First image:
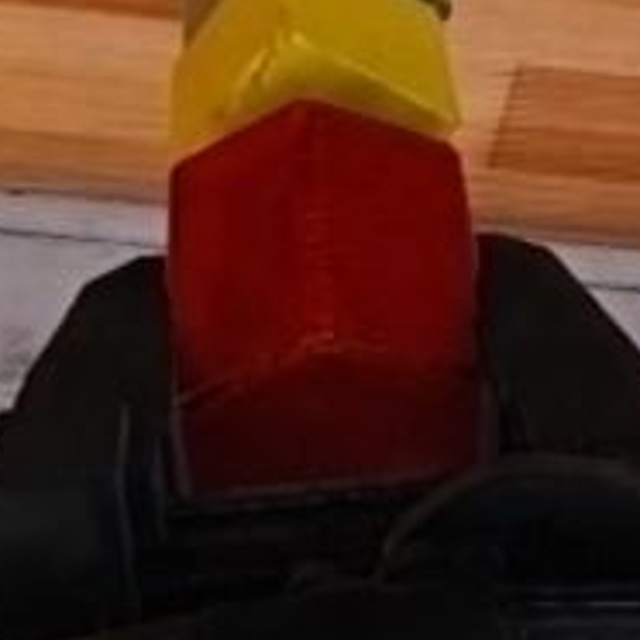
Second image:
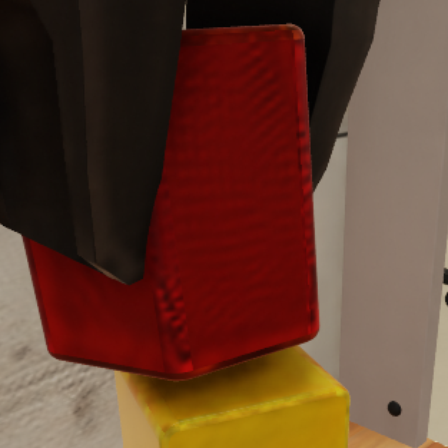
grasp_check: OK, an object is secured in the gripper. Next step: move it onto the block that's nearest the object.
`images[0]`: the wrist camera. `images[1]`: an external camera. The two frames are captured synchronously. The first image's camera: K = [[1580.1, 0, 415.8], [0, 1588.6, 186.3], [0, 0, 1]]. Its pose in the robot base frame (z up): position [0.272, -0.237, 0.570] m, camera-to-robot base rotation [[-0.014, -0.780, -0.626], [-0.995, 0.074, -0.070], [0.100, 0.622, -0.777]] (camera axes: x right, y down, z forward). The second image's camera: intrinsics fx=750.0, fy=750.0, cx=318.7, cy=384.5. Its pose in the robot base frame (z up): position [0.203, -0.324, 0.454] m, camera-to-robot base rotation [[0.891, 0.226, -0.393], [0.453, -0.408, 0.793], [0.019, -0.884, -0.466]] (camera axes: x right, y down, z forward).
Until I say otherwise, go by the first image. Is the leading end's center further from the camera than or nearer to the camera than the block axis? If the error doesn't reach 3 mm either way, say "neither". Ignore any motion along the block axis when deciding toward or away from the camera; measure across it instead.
further
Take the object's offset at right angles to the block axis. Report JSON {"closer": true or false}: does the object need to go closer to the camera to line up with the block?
{"closer": true}
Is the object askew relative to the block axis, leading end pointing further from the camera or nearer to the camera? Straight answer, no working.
nearer
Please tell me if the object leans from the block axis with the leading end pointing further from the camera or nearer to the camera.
nearer
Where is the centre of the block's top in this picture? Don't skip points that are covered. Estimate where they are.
(314, 157)
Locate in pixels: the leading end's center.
(319, 215)
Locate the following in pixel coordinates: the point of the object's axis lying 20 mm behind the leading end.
(328, 328)
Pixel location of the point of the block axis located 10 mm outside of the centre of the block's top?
(318, 205)
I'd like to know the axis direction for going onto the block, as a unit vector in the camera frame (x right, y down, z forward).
[-0.10, -0.62, 0.78]
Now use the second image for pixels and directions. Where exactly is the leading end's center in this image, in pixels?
(192, 325)
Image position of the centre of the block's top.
(225, 362)
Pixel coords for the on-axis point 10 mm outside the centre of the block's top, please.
(223, 301)
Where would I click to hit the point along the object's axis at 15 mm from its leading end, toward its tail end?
(179, 229)
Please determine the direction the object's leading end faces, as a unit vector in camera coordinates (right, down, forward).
[0.05, 0.90, 0.43]
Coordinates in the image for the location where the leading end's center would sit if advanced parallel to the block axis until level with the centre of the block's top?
(193, 354)
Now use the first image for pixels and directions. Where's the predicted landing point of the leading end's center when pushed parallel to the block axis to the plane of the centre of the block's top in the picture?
(317, 192)
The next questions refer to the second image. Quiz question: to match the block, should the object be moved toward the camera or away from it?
Toward it
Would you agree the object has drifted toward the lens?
No
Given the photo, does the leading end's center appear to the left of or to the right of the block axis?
left
